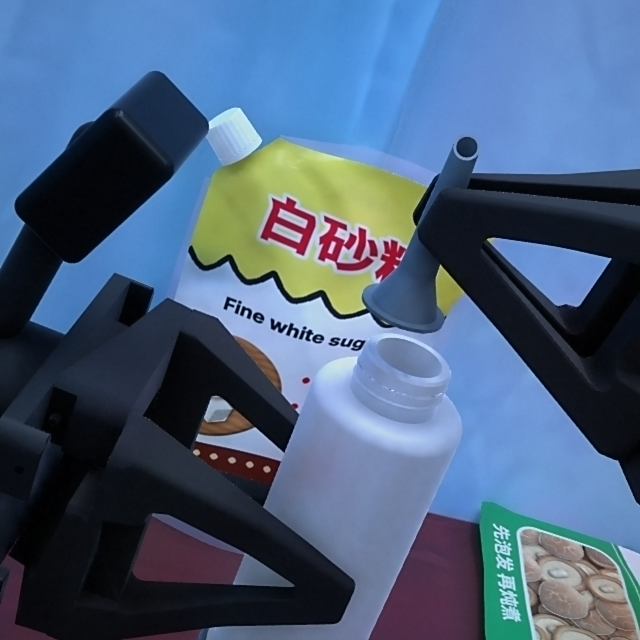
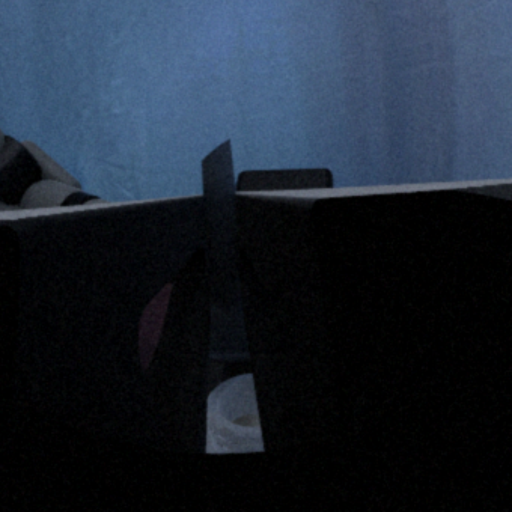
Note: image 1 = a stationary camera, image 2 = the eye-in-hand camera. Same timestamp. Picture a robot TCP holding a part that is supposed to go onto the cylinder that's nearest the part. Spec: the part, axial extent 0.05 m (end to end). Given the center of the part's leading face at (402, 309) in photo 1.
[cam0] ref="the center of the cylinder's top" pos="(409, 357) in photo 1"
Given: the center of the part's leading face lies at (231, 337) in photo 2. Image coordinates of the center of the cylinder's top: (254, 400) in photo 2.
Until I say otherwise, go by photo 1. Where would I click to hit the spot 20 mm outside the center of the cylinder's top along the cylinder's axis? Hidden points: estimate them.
(436, 295)
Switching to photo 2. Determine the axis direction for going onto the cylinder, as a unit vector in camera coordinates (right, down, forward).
[0.07, 0.98, 0.20]
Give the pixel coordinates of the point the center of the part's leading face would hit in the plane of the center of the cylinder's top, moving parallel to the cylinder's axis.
(236, 381)
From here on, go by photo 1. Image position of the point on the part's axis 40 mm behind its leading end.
(456, 173)
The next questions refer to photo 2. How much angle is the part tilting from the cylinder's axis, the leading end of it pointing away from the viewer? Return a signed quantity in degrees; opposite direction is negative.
-1
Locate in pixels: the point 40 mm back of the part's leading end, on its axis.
(218, 182)
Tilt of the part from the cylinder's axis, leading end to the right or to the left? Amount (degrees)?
left, 1°
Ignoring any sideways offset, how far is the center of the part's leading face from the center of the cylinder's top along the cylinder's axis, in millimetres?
15.5 mm
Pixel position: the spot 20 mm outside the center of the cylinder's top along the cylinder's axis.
(249, 339)
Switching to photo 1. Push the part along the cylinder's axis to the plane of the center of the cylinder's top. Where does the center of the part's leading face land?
(381, 357)
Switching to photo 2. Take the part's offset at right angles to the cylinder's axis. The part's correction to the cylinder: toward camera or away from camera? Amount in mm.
Toward camera, 8.4 mm.
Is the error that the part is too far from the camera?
Yes
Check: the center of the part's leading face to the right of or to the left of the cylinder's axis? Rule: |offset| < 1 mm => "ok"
left
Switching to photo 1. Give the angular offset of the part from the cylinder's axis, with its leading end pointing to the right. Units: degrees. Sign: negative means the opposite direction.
1
